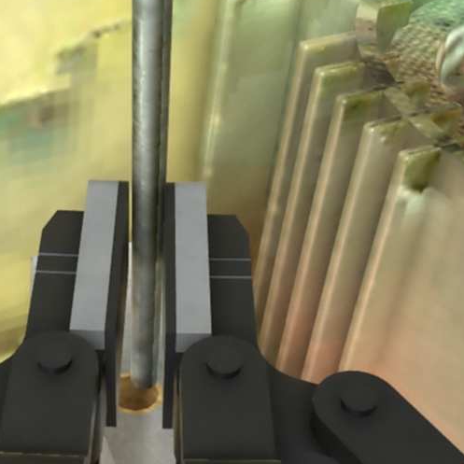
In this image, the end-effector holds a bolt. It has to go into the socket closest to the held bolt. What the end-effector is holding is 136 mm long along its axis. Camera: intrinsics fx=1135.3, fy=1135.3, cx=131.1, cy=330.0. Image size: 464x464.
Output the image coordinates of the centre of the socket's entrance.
(134, 392)

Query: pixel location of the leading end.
(144, 377)

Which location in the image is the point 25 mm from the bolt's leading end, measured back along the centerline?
(145, 308)

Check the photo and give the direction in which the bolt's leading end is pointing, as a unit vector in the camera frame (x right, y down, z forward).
[0.00, 0.57, 0.82]

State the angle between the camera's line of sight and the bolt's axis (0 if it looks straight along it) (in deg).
32

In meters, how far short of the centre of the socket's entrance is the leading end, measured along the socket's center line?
0.0030 m

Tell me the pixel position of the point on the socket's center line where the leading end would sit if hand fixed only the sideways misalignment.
(135, 382)

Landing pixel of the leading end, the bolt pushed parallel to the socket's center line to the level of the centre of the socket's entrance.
(143, 388)

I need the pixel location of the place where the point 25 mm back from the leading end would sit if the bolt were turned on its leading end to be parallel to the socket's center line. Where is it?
(155, 286)

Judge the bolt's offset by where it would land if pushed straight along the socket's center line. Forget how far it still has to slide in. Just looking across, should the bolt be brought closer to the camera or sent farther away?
closer

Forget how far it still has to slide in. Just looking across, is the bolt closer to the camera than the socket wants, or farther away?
farther away

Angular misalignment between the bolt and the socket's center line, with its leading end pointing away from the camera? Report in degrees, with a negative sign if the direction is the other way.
14

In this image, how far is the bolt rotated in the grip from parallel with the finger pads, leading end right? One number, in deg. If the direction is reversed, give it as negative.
0
